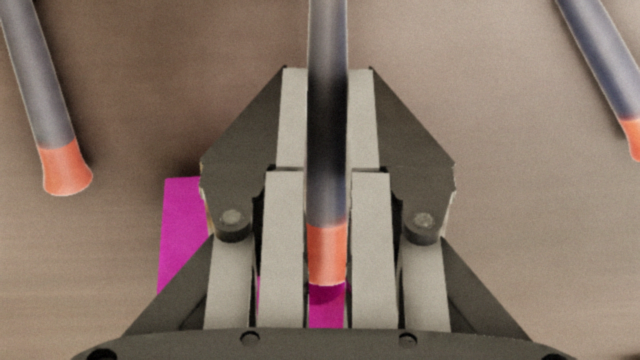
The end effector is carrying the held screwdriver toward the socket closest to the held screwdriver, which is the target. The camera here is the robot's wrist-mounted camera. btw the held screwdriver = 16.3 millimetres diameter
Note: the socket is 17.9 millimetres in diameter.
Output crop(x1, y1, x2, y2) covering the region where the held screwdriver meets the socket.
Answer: crop(180, 60, 480, 360)
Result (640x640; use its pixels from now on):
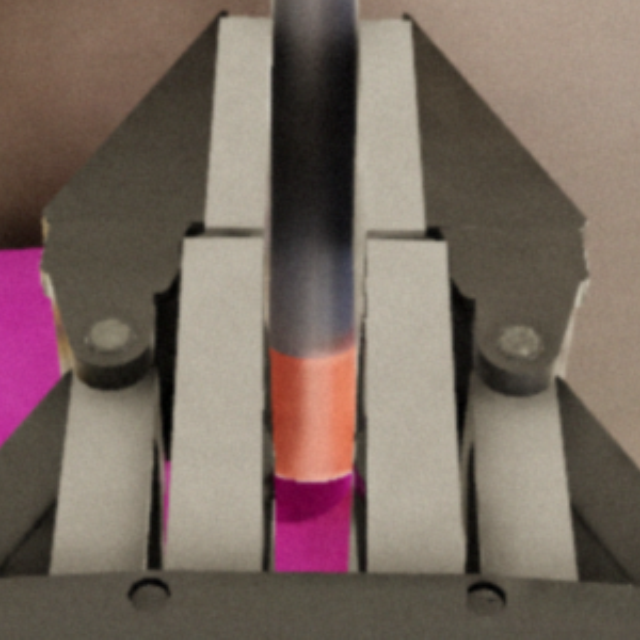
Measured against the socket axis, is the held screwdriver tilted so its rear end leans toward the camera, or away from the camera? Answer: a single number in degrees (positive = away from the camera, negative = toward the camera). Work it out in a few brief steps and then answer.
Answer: Leading end at (310, 450)
50 mm back along its center line: (313, 98)
If it were straight, that would be at (318, 143)
The difference has a component of 54.9 px away from the camera
At about 4.78 px/mm, that's 54.9 / 4.78 = 11.5 mm
Its rear end leans asin(11.5 / 50) = 13° that way, so its leading end points toward the camera
Answer: 13
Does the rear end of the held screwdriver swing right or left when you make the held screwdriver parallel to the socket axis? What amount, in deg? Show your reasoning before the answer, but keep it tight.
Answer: Leading end at (310, 450)
50 mm back along its center line: (313, 98)
If it were straight, that would be at (318, 143)
The difference has a component of 4.7 px left
At about 8.49 px/mm, that's 4.7 / 8.49 = 0.6 mm
Its rear end leans asin(0.6 / 50) = 1° that way, so its leading end points right
Answer: 1° right
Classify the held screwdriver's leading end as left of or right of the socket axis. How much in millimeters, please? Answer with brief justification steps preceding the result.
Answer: Leading end at (310, 450), socket at (285, 472)
Gap along the axis ≈ 3.9 mm
Pushed straight in, it lands at (309, 470)
Its miss has a component of 24.3 px right
Scale that way ≈ 7.39 px/mm
Offset = 24.3 / 7.39 = 3.3 mm
Answer: 3.3 mm right
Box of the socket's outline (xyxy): [218, 425, 351, 523]
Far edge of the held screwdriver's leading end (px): (310, 418)
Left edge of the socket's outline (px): (218, 471)
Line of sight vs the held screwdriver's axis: 58°
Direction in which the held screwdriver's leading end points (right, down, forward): [-0.01, 0.90, 0.43]
